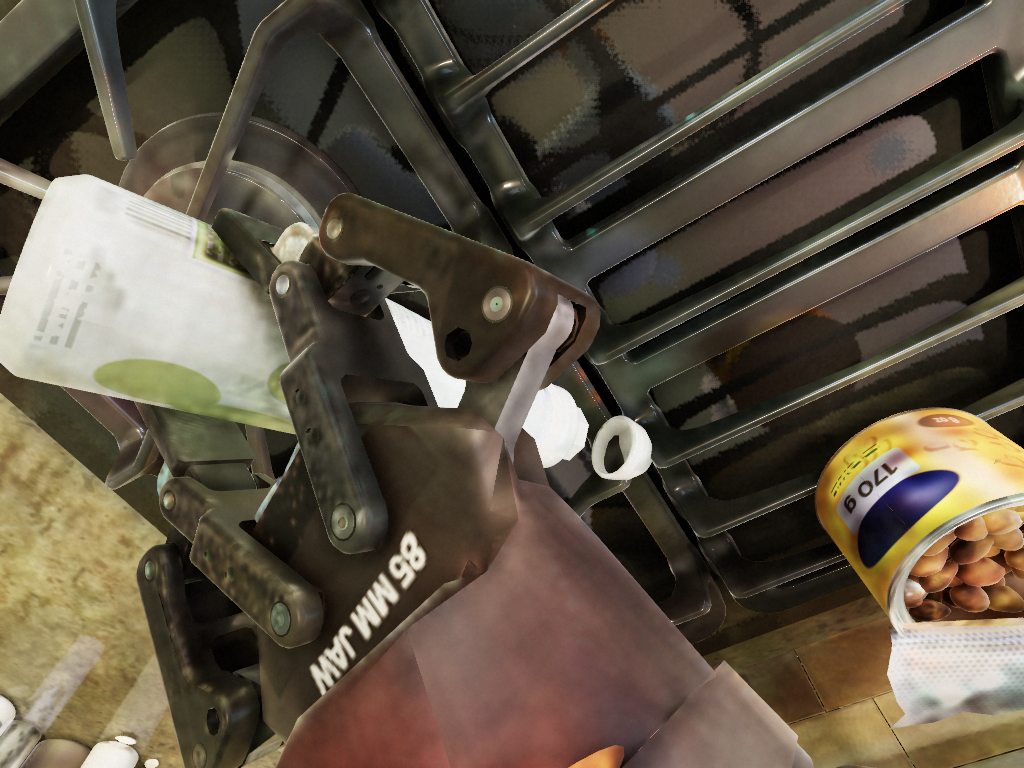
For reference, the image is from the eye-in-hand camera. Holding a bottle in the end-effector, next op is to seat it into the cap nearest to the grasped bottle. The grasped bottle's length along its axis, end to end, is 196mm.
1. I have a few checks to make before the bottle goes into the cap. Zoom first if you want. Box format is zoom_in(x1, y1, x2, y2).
zoom_in(430, 310, 700, 580)
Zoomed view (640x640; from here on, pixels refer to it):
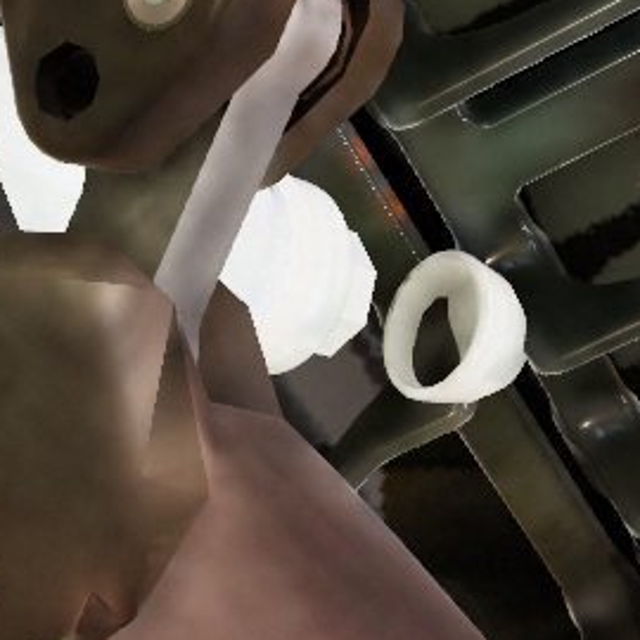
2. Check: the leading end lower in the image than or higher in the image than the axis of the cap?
Lower
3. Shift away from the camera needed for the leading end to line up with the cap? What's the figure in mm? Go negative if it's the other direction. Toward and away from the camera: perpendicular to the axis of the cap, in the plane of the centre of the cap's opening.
-0.1
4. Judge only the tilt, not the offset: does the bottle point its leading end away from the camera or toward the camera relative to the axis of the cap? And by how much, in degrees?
Away, 12°
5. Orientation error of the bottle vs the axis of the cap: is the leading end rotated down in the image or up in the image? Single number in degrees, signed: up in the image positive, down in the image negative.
2
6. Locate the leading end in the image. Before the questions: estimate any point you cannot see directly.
(324, 291)
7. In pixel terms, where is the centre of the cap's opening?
(431, 322)
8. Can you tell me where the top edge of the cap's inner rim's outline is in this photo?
(454, 259)
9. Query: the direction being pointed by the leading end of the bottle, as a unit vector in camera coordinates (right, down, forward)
[0.73, 0.26, 0.63]
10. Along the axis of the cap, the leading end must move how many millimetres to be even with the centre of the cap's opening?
27.2 mm
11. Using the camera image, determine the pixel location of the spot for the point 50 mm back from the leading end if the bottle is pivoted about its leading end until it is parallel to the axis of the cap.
(104, 210)
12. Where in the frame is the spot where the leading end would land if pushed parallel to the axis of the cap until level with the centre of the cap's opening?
(429, 329)
